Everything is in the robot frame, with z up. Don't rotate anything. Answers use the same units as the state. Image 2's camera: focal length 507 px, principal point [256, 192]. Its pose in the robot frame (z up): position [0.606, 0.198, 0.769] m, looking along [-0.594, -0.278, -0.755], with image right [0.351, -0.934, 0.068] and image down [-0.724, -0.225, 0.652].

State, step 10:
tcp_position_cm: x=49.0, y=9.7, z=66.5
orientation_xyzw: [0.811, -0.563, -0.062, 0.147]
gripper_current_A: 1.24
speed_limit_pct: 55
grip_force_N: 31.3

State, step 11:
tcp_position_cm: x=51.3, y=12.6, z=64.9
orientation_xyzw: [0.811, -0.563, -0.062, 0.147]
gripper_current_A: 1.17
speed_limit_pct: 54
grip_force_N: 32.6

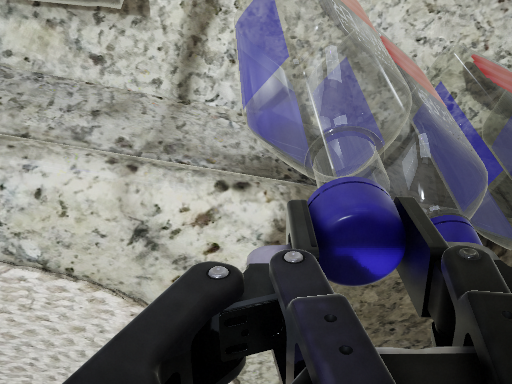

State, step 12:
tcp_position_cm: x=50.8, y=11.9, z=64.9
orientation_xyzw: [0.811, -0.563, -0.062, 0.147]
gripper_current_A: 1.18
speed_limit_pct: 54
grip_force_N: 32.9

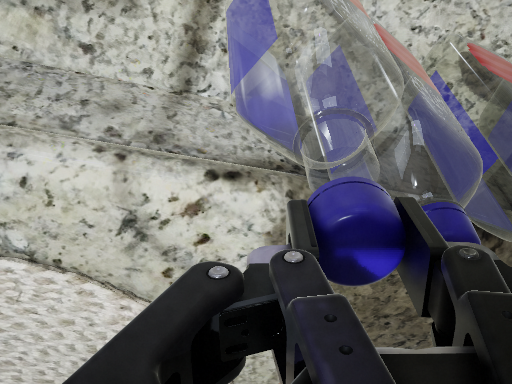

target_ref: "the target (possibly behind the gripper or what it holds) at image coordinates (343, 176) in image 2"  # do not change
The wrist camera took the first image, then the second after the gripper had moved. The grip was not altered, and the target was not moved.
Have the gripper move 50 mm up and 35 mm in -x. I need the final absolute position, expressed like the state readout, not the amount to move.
x=47.3, y=11.9, z=69.9

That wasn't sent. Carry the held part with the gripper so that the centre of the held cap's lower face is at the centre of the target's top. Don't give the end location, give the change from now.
x=0.4, y=0.0, z=-1.7

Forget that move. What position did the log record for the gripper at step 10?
x=49.0, y=9.7, z=66.5
